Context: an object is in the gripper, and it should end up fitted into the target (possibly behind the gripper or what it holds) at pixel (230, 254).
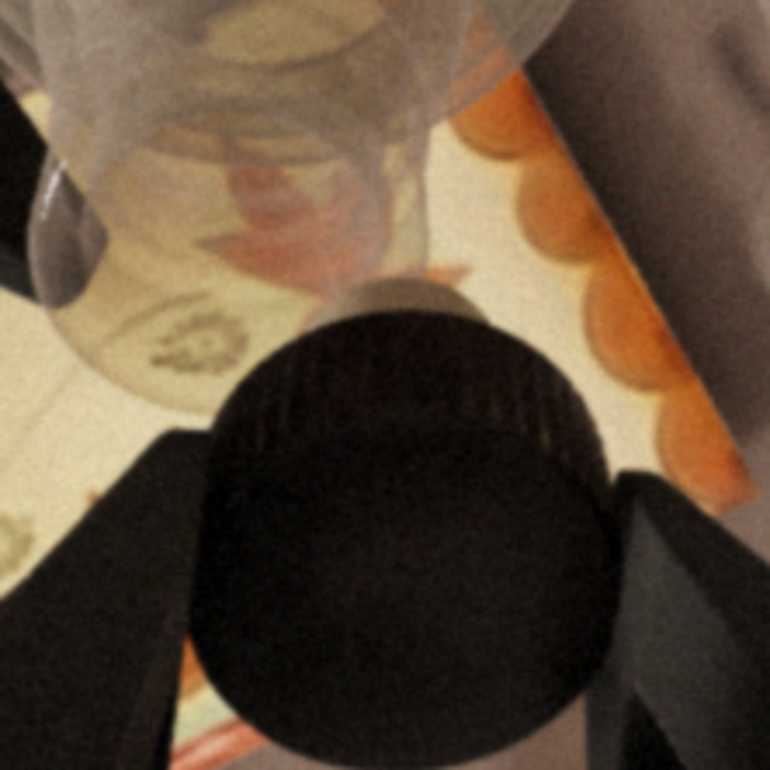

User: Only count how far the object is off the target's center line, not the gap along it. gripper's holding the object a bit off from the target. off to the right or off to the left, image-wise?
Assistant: to the right
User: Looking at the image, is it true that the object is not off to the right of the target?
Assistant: No
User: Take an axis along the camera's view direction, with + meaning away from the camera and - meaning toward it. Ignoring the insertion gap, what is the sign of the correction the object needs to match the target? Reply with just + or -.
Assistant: -
